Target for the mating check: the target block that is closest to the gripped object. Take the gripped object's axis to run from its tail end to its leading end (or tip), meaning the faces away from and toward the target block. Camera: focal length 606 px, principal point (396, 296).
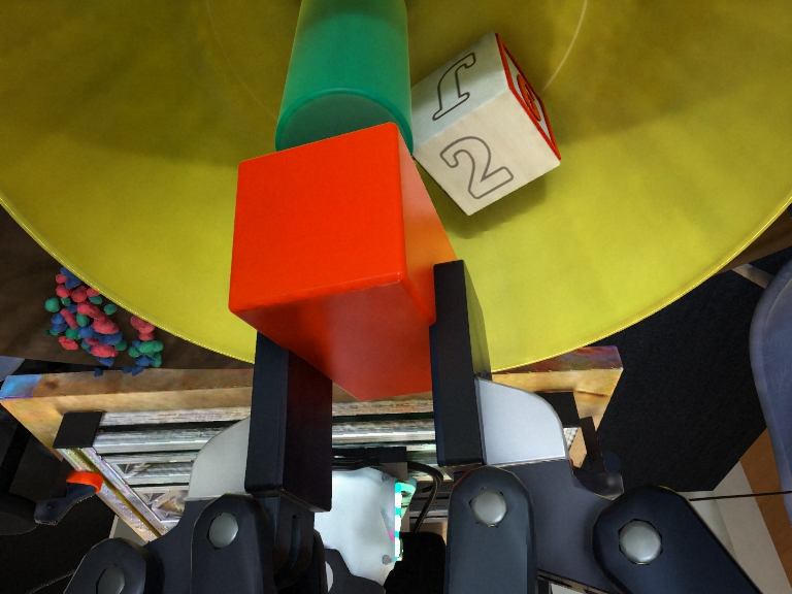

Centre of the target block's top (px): (344, 152)
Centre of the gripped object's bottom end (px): (370, 223)
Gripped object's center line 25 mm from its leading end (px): (376, 334)
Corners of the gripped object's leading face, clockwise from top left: (236, 156), (395, 115), (464, 271), (355, 291)
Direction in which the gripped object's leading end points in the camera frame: [-0.06, -0.91, 0.42]
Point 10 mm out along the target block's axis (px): (342, 184)
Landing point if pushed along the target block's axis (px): (371, 197)
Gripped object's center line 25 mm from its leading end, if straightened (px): (370, 317)
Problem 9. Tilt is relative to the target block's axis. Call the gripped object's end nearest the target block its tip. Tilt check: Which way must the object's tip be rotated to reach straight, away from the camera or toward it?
The tip must be rotated 14.7° away from the camera.
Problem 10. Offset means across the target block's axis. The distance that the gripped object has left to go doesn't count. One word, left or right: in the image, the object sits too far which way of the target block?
right
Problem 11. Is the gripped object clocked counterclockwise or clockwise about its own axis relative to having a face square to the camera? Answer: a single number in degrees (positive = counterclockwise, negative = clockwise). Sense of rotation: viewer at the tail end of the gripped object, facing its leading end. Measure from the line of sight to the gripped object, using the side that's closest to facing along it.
+17.4
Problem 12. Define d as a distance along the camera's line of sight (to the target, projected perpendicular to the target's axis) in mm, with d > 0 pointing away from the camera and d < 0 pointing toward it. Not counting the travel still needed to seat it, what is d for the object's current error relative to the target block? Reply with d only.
12
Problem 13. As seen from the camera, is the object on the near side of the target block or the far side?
far
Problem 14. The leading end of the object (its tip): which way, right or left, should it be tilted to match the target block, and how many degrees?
Right, 3.3°
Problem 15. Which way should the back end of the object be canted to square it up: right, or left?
It should be canted left.
